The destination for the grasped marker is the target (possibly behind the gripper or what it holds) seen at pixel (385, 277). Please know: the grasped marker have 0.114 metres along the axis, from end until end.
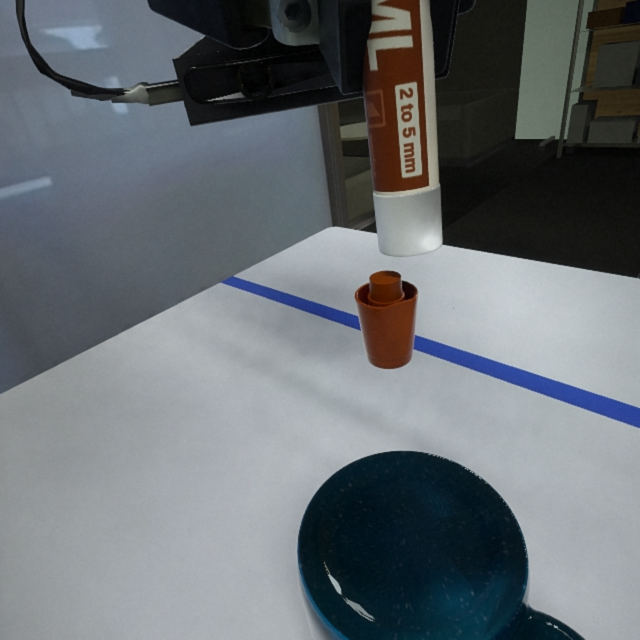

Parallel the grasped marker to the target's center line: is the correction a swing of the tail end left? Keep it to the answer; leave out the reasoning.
no

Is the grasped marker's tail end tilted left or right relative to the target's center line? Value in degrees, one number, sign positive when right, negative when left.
-3

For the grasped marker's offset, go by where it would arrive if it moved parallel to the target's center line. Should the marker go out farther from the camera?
No

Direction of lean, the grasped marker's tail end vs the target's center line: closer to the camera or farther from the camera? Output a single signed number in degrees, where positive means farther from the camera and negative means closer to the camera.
+5

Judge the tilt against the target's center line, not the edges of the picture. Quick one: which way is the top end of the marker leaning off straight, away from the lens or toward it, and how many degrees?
Away from the lens, 5°
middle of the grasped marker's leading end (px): [410, 246]
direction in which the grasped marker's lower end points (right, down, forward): [0.16, 0.89, 0.43]

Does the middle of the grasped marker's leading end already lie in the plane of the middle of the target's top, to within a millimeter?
no
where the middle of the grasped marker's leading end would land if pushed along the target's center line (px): [410, 270]
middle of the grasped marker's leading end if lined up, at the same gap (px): [383, 253]
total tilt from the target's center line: 6 deg
